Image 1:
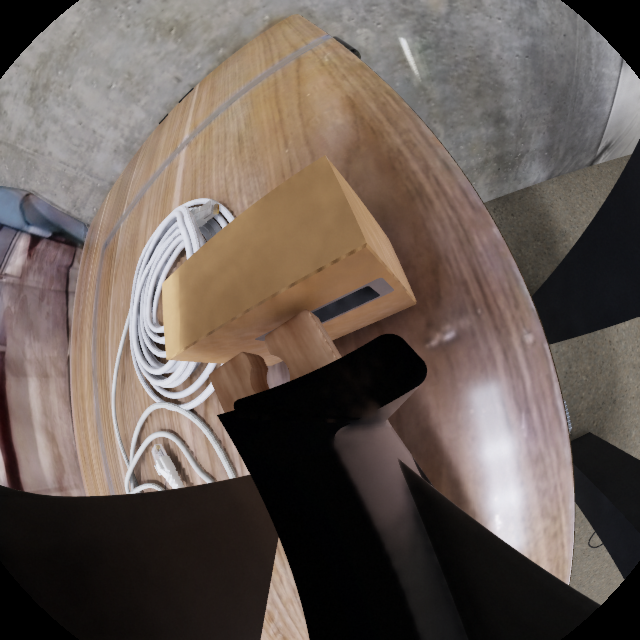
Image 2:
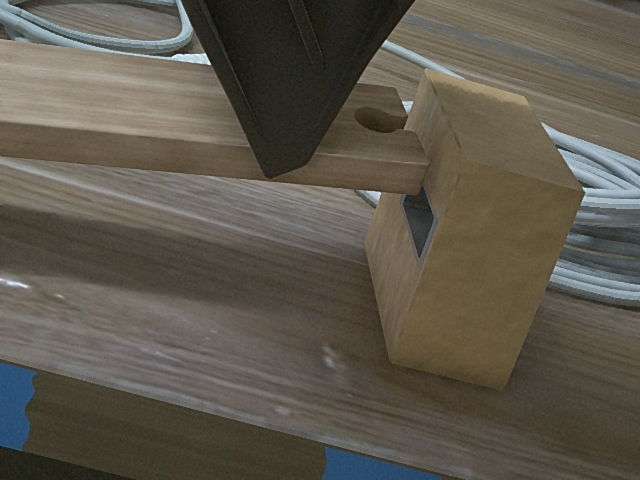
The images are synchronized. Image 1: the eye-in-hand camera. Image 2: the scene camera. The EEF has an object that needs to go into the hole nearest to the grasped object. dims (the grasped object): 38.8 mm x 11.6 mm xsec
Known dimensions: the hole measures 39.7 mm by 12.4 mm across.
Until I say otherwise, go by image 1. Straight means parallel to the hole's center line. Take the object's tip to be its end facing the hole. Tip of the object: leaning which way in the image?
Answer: Left

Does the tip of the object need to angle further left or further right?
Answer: Further right

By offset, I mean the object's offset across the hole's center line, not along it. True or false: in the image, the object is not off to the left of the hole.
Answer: False

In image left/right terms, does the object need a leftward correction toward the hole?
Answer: No

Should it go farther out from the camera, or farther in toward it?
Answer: Farther out from the camera, 3.4 mm.

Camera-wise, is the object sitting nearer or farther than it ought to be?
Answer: nearer

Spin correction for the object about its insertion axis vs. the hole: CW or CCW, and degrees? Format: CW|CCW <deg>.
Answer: CCW 14

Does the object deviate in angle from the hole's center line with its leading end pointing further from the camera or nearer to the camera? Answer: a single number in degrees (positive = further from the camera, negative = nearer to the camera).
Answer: +2
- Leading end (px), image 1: (261, 345)
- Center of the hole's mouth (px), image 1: (321, 315)
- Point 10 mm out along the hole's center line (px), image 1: (330, 343)
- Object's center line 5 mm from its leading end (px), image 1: (268, 359)
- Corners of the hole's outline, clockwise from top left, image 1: (266, 335), (368, 285), (380, 295), (287, 338)
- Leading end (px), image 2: (407, 140)
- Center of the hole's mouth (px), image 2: (417, 210)
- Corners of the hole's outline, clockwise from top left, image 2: (416, 166), (434, 218), (419, 259), (402, 203)
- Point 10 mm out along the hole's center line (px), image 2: (384, 201)
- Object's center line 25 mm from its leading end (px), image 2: (325, 131)
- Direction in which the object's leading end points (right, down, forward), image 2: [0.94, 0.07, 0.33]
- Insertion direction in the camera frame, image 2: [0.95, 0.25, 0.17]
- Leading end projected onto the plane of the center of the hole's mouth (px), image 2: (426, 145)
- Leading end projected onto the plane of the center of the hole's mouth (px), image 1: (257, 328)

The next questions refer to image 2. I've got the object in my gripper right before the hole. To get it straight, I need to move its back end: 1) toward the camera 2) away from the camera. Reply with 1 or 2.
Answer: 2

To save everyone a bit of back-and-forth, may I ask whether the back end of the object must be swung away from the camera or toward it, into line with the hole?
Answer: Away

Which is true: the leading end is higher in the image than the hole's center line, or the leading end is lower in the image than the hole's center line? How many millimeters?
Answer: Higher, 18.6 mm

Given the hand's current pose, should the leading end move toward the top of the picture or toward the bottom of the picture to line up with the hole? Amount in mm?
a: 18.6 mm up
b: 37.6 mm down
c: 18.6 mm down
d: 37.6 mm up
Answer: c
